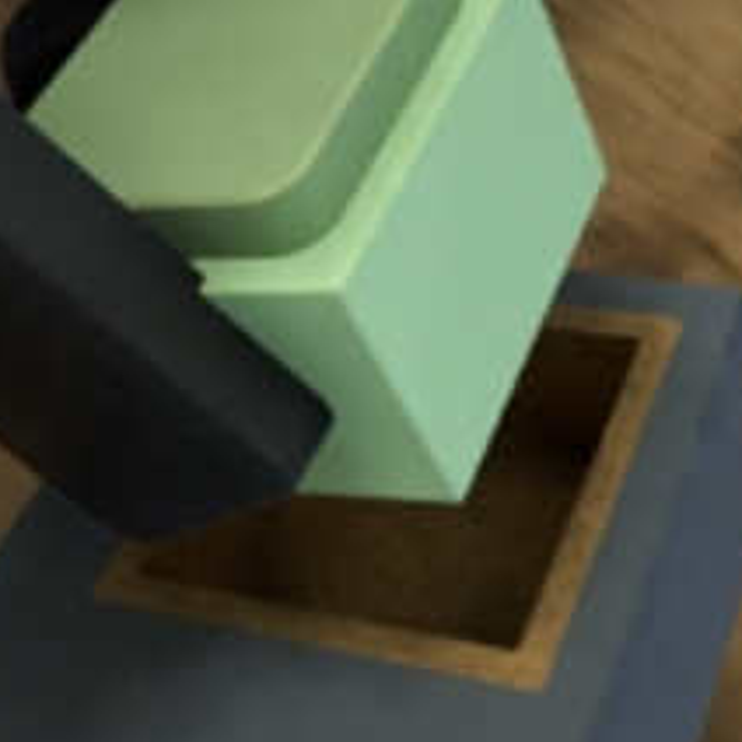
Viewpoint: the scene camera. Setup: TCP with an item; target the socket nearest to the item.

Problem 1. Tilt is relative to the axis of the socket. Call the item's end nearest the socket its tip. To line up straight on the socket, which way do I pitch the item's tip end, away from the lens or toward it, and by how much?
Away from the lens, 3°
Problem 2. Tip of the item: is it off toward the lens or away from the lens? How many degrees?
Toward the lens, 3°
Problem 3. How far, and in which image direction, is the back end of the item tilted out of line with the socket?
10° to the left
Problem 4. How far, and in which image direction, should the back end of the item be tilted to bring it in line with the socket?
10° to the right
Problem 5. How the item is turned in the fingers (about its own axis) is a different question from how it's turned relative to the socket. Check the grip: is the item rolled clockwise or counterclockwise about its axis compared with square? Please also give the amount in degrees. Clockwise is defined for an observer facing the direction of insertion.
1° counterclockwise
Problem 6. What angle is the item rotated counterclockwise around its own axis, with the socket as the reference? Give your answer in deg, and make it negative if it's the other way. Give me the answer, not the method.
-1
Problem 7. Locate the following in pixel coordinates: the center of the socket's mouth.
(397, 452)
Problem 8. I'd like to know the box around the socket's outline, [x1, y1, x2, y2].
[135, 297, 642, 652]
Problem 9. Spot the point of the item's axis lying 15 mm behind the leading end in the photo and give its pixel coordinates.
(263, 170)
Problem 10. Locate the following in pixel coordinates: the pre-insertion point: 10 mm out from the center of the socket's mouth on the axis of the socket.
(369, 366)
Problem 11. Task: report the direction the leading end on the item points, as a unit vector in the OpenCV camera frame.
[0.35, 0.65, 0.67]
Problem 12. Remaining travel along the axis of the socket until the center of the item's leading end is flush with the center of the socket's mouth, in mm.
15 mm
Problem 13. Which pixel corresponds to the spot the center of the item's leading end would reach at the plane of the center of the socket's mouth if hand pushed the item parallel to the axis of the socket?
(395, 455)
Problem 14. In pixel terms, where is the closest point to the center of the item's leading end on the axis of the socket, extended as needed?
(354, 321)
